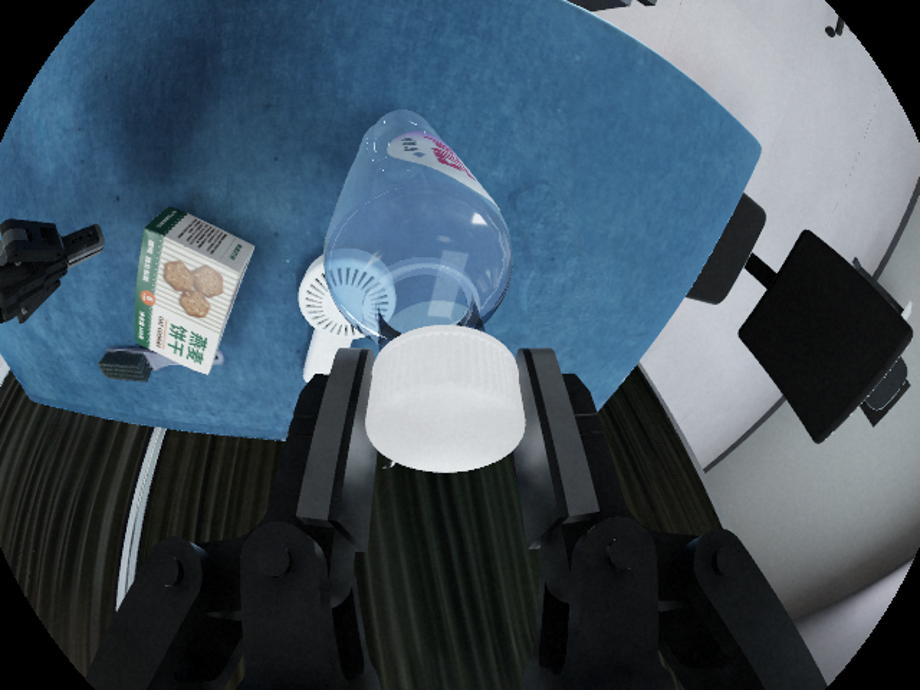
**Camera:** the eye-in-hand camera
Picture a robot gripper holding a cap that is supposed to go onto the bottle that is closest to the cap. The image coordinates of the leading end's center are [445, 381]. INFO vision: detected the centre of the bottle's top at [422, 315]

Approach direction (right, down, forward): [-0.18, -0.69, 0.70]
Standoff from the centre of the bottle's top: 22.7 mm
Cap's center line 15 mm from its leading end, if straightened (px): [457, 439]
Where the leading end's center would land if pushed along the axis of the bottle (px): [432, 315]

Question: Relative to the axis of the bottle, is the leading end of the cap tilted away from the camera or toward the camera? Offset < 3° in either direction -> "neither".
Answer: neither

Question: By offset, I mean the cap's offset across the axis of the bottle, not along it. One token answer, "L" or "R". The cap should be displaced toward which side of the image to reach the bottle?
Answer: L

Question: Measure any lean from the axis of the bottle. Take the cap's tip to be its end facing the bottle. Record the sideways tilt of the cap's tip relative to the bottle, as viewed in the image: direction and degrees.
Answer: Right, 8°

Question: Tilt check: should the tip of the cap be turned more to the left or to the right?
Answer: left

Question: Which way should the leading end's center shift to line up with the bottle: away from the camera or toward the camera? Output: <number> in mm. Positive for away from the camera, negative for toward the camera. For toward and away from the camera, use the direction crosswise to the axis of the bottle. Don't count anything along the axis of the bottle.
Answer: -0.7
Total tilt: 9°
